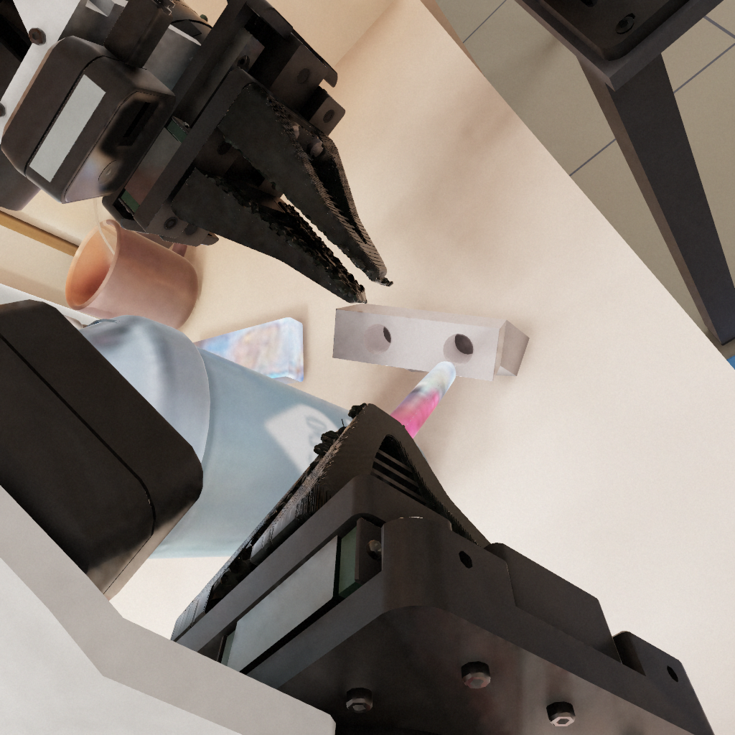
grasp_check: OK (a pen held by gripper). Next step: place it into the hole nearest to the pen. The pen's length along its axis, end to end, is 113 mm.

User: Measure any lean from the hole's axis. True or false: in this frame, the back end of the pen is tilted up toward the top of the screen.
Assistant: False
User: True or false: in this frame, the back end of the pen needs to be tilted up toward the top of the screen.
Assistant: True
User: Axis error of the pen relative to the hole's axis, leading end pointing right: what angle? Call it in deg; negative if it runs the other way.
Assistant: 3
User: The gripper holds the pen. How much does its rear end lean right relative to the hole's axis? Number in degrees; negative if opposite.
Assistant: -3
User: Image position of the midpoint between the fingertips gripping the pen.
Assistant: (369, 426)
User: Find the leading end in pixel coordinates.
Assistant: (450, 366)
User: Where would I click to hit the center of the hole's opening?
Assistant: (458, 349)
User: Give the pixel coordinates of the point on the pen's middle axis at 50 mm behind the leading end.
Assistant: (421, 401)
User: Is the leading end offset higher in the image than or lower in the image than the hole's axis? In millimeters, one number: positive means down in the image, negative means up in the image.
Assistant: 7
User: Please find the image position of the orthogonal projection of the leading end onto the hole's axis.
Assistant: (456, 351)
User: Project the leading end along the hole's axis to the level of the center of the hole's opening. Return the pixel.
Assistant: (451, 364)
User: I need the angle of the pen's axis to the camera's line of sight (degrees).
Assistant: 21°
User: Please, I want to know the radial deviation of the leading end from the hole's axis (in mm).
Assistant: 8 mm
